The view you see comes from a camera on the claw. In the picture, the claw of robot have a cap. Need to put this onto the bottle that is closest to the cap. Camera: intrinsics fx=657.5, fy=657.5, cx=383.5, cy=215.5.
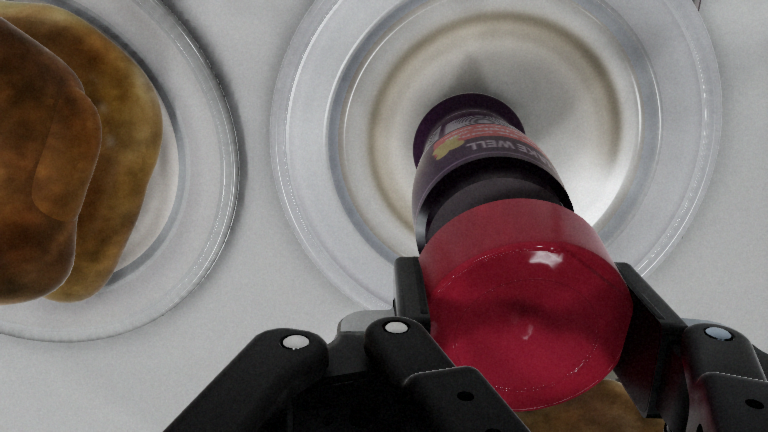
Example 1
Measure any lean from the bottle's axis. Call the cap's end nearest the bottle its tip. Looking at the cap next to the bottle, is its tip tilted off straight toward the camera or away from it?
Its tip is tilted off toward the camera.
